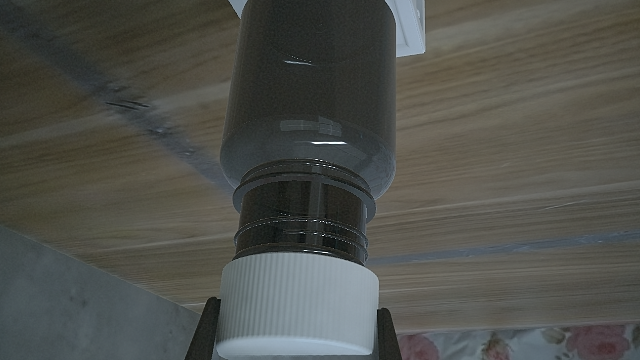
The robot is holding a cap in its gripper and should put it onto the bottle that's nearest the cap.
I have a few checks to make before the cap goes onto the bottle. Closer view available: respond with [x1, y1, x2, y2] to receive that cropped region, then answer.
[180, 120, 420, 360]
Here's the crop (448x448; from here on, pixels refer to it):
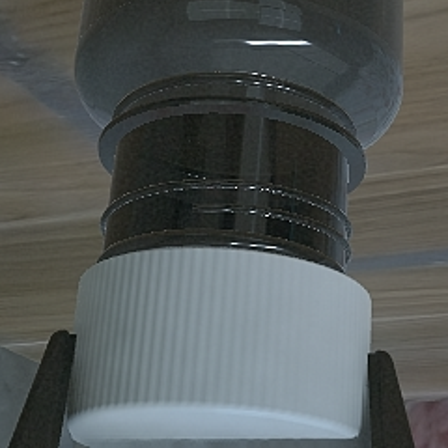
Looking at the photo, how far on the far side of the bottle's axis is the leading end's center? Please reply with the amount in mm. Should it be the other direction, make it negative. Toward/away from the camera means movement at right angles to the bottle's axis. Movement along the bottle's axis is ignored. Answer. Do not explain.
-2.1
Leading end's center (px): (225,296)
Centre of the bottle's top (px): (222,287)
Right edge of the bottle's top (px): (349,297)
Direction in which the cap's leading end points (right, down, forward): [0.05, -0.89, 0.44]
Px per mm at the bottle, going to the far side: 2.4
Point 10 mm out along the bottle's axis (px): (215,363)
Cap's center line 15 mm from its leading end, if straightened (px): (215,414)
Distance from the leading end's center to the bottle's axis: 2.1 mm
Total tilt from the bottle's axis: 1°
